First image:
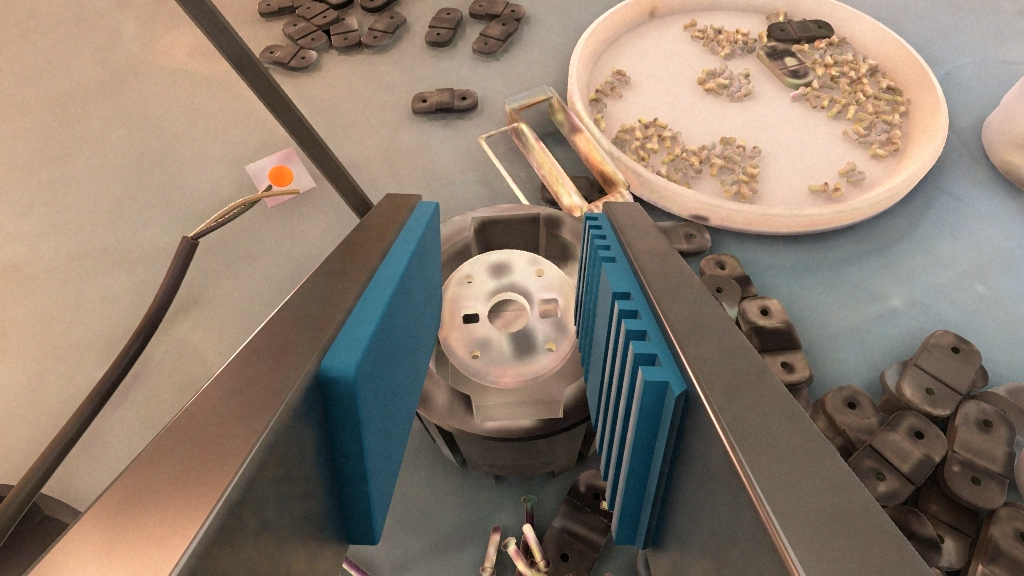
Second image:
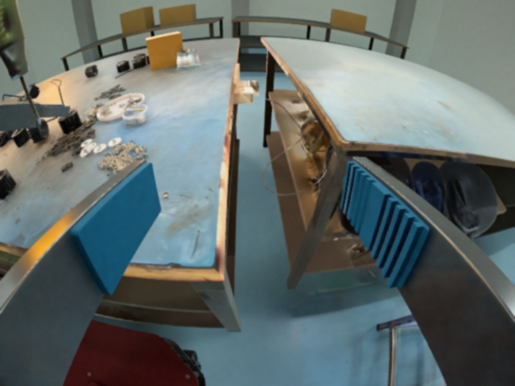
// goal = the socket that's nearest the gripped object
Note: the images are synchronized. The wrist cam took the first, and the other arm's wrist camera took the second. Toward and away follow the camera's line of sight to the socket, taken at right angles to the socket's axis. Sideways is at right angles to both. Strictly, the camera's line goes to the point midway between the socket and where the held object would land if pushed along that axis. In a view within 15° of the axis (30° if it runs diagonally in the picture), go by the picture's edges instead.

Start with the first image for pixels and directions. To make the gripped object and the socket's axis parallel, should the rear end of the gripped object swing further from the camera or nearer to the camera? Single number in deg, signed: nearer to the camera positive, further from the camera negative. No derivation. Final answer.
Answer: -6
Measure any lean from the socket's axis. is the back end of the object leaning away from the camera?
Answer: no
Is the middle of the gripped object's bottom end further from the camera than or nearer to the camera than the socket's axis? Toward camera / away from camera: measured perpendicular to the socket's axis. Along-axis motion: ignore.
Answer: Nearer
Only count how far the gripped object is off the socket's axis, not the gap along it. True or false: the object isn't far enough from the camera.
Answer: True
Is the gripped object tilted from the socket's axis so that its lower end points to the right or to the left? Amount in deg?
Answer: 3° left
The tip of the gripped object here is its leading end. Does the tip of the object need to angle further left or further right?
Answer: Further right
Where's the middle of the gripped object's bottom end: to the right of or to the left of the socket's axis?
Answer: Left
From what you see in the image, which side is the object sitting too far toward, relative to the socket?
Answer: The left
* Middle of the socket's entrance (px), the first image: [511, 305]
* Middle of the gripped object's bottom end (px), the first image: [508, 318]
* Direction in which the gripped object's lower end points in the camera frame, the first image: [-0.01, 0.44, 0.90]
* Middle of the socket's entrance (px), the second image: [66, 115]
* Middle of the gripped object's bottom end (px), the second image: [65, 115]
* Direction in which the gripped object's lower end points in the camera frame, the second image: [-0.04, 0.58, 0.81]
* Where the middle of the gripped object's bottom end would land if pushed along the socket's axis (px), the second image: [65, 116]
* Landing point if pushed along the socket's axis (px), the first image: [508, 324]
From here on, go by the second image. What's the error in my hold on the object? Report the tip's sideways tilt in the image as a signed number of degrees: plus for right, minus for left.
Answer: 4°
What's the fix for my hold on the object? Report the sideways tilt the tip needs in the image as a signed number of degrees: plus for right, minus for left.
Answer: -4°
